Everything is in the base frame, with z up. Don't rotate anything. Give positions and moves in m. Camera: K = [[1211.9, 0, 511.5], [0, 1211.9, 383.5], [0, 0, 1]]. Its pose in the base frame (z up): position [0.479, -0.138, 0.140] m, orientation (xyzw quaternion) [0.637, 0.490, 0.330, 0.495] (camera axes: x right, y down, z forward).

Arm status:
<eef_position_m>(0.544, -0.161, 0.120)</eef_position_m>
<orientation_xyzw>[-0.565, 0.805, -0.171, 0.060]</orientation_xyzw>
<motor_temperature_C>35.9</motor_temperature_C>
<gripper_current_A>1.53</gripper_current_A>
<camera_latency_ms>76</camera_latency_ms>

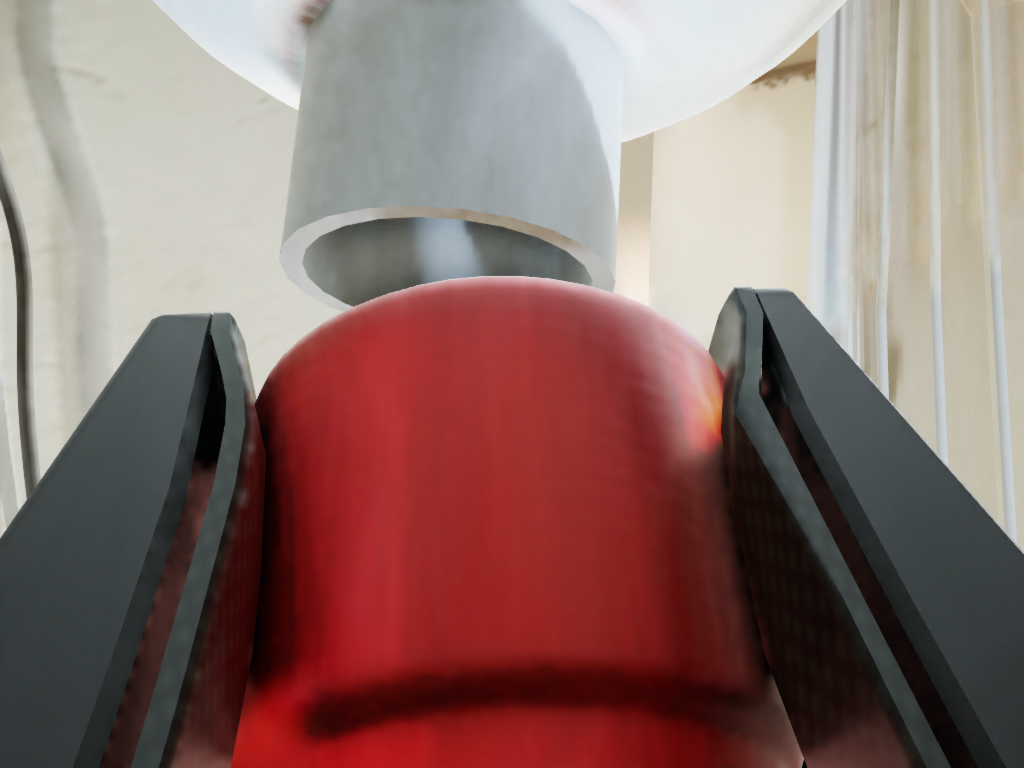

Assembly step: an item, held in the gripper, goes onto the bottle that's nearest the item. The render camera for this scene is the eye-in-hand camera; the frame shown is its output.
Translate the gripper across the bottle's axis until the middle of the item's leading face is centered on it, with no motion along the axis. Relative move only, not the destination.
(0.005, -0.006, 0.000)

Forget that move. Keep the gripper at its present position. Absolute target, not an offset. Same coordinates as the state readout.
(0.544, -0.161, 0.120)
